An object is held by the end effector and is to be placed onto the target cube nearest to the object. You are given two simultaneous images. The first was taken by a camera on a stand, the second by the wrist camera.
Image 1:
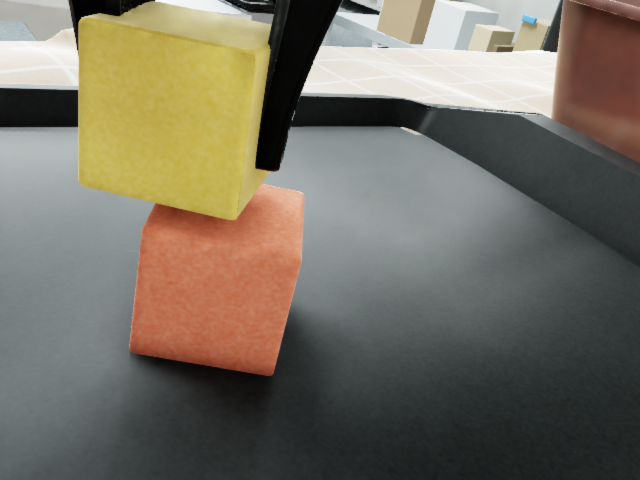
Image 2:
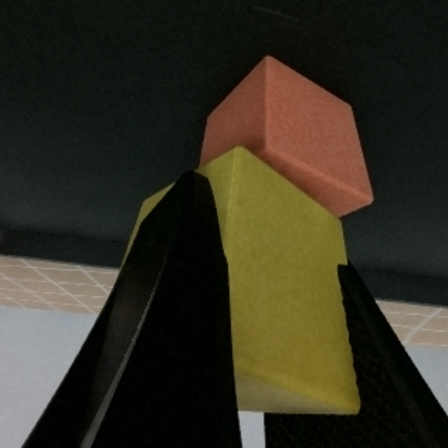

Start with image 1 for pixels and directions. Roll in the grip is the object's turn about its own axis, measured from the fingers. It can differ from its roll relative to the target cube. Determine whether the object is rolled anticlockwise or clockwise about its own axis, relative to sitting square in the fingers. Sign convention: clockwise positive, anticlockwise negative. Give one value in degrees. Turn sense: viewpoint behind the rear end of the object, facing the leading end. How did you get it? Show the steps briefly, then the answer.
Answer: Across its leading end, its midline runs from (113, 161) to (257, 193)
Square in the fingers, that would run from (109, 165) to (259, 189)
So it's rolled about 9° clockwise
=> 9

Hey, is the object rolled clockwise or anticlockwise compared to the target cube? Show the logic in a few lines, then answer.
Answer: Across its leading end, its midline runs from (113, 161) to (257, 193)
Matched to the target cube, that would run from (108, 165) to (259, 189)
So it's rolled about 10° clockwise
=> clockwise

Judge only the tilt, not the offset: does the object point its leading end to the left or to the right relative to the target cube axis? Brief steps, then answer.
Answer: Leading end at (184, 177)
30 mm back along its center line: (195, 44)
If it were straight, that would be at (201, 47)
The difference has a component of 6.5 px to the left
At about 4.93 px/mm, that's 6.5 / 4.93 = 1.3 mm
Its rear end leans asin(1.3 / 30) = 2° that way, so its leading end points to the right
=> right

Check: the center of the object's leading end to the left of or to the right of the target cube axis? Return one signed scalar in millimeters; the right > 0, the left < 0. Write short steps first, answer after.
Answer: Leading end at (184, 177), target cube at (232, 206)
Gap along the axis ≈ 5.1 mm
Pushed straight on, it lands at (182, 197)
Its miss has a component of 50.9 px to the left
Scale that way ≈ 4.34 px/mm
Offset = 50.9 / 4.34 = 11.7 mm
=> -11.7

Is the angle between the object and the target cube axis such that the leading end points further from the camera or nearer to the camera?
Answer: nearer

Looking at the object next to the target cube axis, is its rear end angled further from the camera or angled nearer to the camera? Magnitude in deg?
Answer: further, 2 deg

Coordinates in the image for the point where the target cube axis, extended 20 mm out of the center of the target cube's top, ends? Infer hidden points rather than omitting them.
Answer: (245, 126)

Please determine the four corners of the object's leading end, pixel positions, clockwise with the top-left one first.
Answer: (75, 187), (144, 140), (274, 169), (235, 224)

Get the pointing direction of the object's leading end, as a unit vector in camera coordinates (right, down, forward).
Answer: [-0.17, 0.88, 0.44]

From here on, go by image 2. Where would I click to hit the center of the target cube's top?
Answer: (277, 205)

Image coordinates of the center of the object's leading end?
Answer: (239, 208)

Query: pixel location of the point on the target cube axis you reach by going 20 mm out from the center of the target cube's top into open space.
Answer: (278, 287)

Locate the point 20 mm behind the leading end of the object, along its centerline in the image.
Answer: (230, 297)

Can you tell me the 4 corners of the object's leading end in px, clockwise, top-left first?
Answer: (142, 198), (240, 140), (342, 218), (238, 252)

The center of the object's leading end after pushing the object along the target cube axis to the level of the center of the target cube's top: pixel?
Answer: (240, 189)

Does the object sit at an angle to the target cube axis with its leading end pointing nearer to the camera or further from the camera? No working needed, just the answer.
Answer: further

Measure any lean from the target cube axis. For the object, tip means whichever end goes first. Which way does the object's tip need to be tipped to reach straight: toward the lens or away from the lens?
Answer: Toward the lens, by 3°.

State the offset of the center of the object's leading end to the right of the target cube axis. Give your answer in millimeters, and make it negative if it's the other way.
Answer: -9.7

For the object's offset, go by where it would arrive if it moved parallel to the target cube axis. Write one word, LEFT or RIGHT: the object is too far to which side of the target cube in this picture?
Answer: LEFT
